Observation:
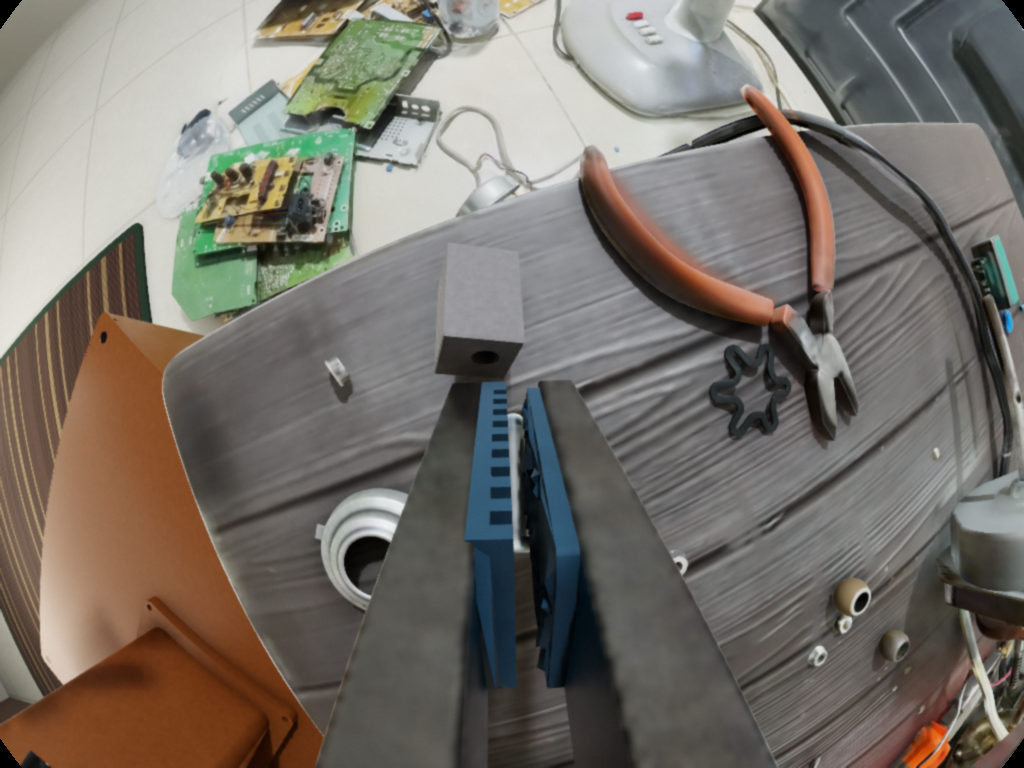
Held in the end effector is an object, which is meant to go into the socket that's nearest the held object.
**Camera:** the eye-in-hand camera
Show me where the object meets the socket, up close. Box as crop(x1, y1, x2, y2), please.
crop(420, 310, 700, 590)
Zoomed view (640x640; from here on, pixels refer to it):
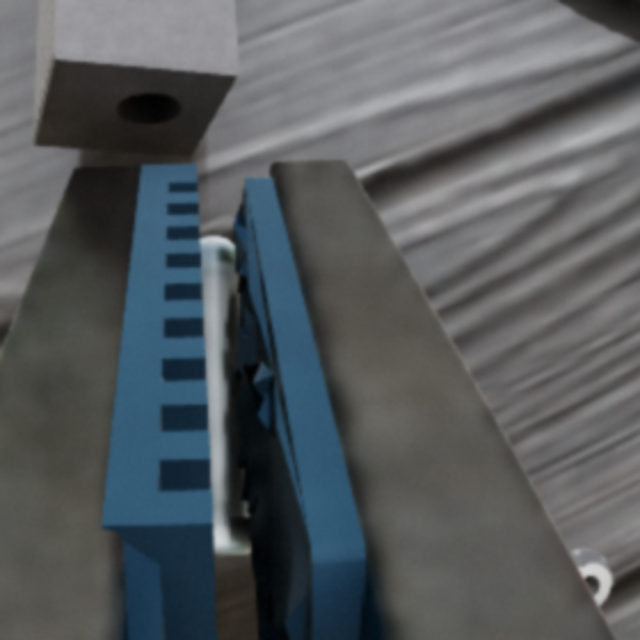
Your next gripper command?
Shift the object 4.5 mm to the left and 13.7 mm nearer to the camera. Then slide it straight in.
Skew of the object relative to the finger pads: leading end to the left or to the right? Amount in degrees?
0 deg
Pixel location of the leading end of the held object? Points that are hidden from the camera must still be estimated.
[211, 242]
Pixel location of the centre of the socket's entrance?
[149, 109]
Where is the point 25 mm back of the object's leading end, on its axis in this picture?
[220, 541]
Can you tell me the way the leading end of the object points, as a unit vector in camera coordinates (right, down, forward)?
[-0.03, -0.91, 0.42]
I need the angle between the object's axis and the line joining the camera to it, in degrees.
69 deg
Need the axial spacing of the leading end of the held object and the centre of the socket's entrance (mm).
5.7 mm
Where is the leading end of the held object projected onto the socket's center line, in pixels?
[150, 178]
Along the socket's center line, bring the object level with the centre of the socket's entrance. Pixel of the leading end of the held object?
[208, 181]
